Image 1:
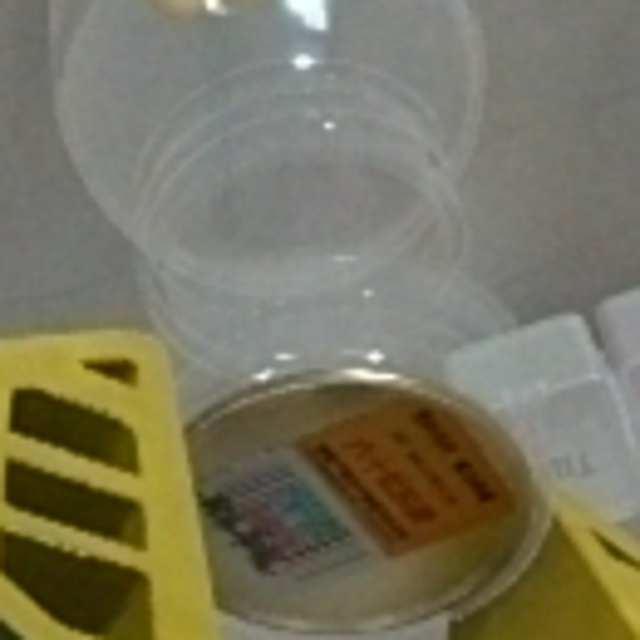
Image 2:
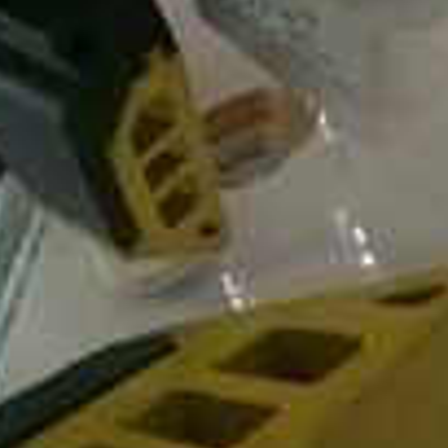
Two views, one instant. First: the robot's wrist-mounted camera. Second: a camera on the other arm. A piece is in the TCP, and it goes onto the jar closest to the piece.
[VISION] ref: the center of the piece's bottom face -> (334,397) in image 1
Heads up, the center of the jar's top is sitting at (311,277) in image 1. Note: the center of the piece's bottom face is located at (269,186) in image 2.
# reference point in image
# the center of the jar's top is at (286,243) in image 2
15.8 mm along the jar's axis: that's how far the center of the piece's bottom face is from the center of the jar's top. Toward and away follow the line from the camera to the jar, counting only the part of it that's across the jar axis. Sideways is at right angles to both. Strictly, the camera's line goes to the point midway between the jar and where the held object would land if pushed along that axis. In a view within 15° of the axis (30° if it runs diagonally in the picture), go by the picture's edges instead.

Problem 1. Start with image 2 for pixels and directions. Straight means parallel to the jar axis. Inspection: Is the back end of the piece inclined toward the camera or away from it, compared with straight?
The back end is inclined 5° toward the camera.
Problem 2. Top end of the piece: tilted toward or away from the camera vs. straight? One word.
toward
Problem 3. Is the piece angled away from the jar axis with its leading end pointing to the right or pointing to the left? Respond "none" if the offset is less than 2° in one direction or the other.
Right
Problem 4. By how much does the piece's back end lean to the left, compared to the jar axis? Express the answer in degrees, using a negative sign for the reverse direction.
3
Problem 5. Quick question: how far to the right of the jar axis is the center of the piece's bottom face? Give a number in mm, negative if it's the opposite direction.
1.4
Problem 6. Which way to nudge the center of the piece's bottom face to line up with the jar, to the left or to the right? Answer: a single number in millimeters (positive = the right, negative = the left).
-1.4
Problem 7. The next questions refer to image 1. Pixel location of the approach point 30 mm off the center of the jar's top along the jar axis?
(355,497)
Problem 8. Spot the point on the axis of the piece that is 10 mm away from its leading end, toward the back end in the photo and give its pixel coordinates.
(338,474)
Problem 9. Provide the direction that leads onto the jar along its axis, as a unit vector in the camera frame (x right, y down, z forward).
[-0.13, -0.64, 0.76]
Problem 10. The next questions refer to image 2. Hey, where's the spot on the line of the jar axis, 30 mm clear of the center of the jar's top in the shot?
(241,132)
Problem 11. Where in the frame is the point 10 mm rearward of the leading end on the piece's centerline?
(253,151)
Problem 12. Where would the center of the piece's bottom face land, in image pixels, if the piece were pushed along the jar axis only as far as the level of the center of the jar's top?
(293,243)
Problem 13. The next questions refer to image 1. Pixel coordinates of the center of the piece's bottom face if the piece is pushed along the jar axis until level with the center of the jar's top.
(312,288)
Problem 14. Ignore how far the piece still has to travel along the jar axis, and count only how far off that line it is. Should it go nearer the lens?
Yes
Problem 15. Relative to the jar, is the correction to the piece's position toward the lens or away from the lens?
Toward the lens
